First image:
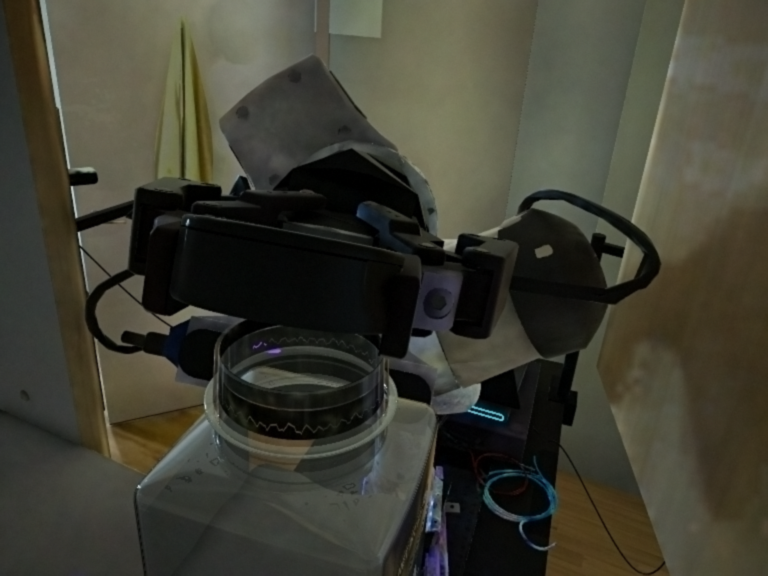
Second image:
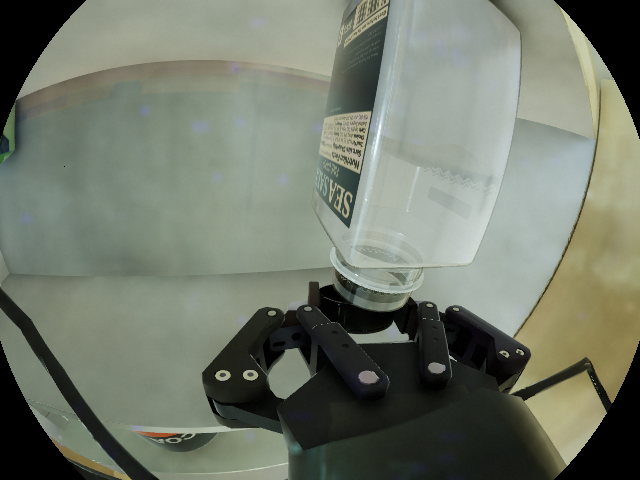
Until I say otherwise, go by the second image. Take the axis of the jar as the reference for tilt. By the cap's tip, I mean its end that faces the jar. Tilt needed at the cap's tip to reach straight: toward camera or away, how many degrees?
Toward, 19°
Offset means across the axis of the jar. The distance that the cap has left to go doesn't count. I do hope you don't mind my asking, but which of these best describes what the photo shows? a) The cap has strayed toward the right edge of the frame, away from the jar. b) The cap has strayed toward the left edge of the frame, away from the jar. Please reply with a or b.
b
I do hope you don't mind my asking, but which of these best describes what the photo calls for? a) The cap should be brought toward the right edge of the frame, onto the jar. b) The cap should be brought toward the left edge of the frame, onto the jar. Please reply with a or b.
a
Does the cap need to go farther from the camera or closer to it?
Closer to the camera, by 12.9 mm.
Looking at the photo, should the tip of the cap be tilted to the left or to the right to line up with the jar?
To the right.
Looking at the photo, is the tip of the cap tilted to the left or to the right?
To the left.
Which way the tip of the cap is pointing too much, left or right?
It points too much to the left.
